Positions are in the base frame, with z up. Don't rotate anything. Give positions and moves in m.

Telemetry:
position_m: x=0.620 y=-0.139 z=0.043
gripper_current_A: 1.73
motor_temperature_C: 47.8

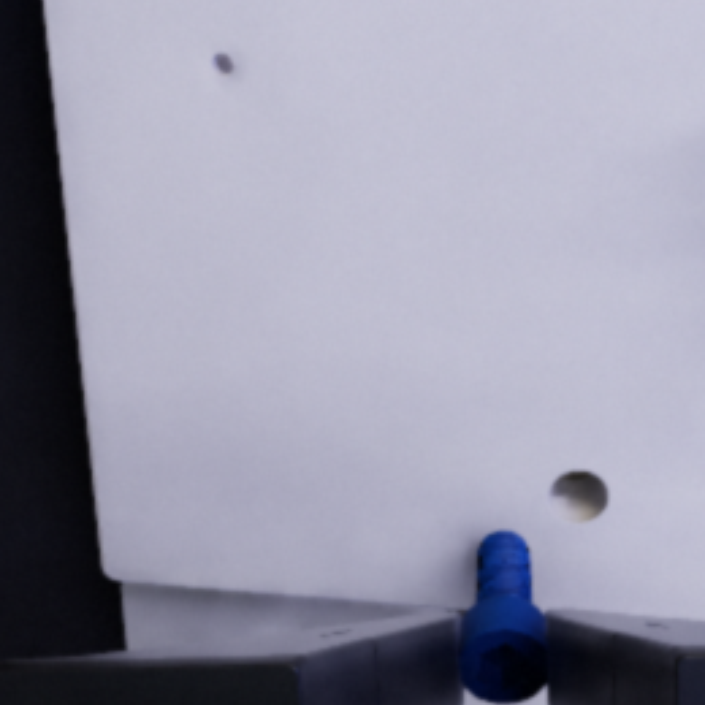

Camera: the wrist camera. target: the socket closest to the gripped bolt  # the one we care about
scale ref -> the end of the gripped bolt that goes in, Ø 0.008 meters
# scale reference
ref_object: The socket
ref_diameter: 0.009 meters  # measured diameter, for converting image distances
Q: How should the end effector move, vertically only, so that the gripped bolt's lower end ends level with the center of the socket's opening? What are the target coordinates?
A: x=0.620 y=-0.139 z=0.039

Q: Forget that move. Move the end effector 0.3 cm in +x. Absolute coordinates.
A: x=0.623 y=-0.139 z=0.043
